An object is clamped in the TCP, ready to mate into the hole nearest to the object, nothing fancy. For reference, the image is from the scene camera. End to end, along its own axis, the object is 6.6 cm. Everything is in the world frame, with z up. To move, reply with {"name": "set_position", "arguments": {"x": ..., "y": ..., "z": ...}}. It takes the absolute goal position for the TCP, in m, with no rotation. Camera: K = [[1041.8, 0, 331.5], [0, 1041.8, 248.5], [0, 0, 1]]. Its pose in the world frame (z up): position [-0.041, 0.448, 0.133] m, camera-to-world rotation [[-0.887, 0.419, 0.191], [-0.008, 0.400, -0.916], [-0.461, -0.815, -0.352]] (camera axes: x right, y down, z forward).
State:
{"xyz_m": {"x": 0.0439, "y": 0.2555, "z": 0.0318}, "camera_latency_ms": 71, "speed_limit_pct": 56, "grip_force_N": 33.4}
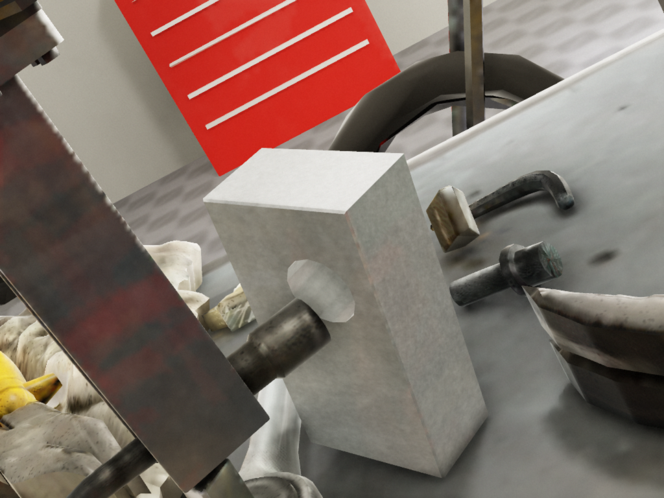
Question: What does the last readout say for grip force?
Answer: 33.4 N
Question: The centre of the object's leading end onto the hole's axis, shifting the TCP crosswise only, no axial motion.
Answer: {"name": "set_position", "arguments": {"x": 0.0429, "y": 0.2563, "z": 0.0361}}
